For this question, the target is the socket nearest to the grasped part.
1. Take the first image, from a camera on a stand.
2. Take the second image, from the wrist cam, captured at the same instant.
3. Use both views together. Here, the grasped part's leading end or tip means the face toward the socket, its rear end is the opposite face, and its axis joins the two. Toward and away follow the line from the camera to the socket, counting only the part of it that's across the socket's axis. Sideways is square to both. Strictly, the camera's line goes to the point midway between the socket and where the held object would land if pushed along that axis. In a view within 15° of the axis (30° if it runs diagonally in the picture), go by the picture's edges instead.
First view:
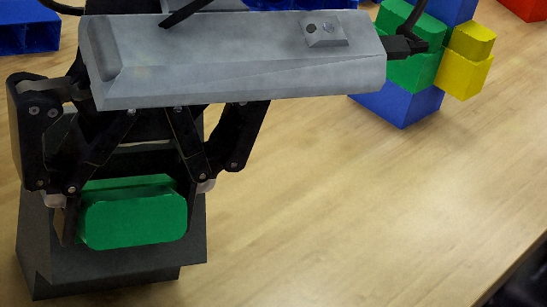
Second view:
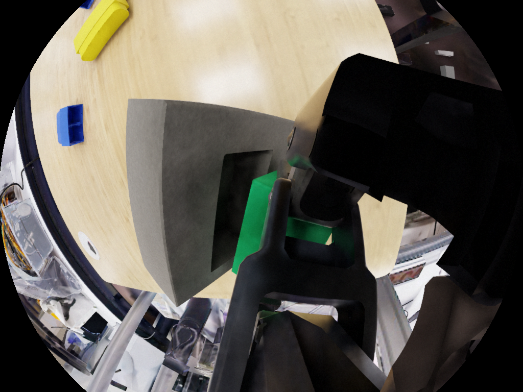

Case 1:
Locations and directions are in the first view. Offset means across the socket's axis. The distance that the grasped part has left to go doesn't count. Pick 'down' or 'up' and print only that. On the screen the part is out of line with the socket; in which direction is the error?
down

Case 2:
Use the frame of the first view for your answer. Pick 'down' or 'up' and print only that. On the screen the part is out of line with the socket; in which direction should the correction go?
up

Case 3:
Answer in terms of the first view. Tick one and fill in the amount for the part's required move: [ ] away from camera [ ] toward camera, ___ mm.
Away from camera, 0.9 mm

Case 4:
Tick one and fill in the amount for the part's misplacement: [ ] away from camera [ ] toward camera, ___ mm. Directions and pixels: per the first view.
Toward camera, 0.9 mm

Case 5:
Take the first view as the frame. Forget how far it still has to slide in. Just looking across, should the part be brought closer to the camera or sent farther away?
farther away

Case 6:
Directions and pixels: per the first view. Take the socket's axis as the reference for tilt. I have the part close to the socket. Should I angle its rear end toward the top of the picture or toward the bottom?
Top

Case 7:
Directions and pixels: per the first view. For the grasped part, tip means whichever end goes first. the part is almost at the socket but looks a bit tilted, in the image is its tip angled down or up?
its tip is angled up.
